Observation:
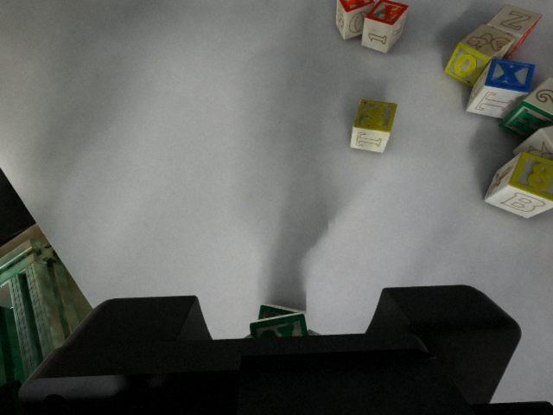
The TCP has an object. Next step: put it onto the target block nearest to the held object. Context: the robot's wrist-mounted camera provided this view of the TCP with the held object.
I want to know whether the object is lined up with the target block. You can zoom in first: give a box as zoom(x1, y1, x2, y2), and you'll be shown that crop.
zoom(220, 280, 340, 400)
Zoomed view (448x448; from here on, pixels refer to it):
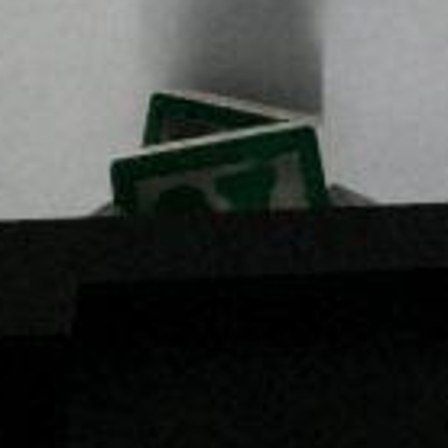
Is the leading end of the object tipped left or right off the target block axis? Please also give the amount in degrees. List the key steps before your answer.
Leading end at (226, 231)
10 mm back along its center line: (227, 239)
If it were straight, that would be at (215, 240)
The difference has a component of 11.9 px right
At about 6.29 px/mm, that's 11.9 / 6.29 = 1.9 mm
Its back end leans asin(1.9 / 10) = 11° that way, so its leading end points left
So: Left, 11°
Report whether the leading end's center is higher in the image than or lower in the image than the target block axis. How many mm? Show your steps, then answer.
Leading end at (226, 231), target block at (214, 197)
Gap along the axis ≈ 5.2 mm
Pushed straight on, it lands at (231, 226)
Its miss has a component of 29.0 px down in the image
Scale that way ≈ 6.43 px/mm
Offset = 29.0 / 6.43 = 4.5 mm
So: Lower, 4.5 mm
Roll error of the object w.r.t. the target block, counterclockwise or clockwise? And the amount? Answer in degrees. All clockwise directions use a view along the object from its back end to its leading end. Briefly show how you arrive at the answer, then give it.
Across its leading end, its midline runs from (136, 247) to (315, 214)
Matched to the target block, that would run from (137, 211) to (316, 250)
So it's rolled about 20° counterclockwise
So: Counterclockwise, 20°
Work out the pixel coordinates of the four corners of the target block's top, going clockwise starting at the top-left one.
(150, 89), (312, 124), (285, 316), (114, 270)
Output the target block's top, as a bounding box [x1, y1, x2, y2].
[114, 89, 312, 316]
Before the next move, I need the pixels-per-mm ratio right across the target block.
5.7
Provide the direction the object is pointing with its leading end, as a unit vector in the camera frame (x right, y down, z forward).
[0.00, 0.37, 0.93]
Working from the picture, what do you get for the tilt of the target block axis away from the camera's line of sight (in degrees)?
12°
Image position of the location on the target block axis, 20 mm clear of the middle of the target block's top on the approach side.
(190, 211)
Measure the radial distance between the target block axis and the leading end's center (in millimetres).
5.4 mm
